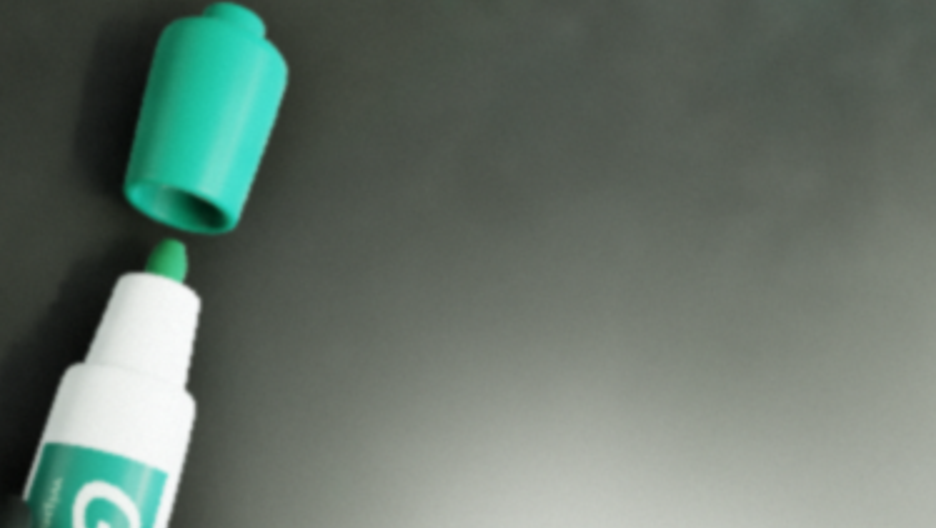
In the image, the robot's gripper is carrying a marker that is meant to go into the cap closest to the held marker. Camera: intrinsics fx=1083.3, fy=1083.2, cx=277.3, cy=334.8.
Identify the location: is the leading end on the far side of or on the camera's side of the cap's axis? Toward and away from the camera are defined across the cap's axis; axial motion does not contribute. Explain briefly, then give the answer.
Leading end at (173, 243), cap at (180, 209)
Gap along the axis ≈ 4.1 mm
Pushed straight in, it lands at (181, 215)
Its miss has a component of 6.0 px away from the camera
Scale that way ≈ 2.51 px/mm
Offset = 6.0 / 2.51 = 2.4 mm
Answer: Far side
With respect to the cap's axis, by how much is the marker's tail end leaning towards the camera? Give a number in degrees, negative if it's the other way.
5
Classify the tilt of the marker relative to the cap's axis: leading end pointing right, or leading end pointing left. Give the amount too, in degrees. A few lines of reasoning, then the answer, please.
Leading end at (173, 243)
30 mm back along its center line: (112, 455)
If it were straight, that would be at (107, 457)
The difference has a component of 3.4 px right
At about 7.97 px/mm, that's 3.4 / 7.97 = 0.4 mm
Its tail end leans asin(0.4 / 30) = 1° that way, so its leading end points left
Answer: 1 degree left
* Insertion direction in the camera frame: [0.25, -0.93, 0.26]
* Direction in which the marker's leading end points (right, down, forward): [0.22, -0.91, 0.34]
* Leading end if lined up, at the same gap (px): (171, 236)
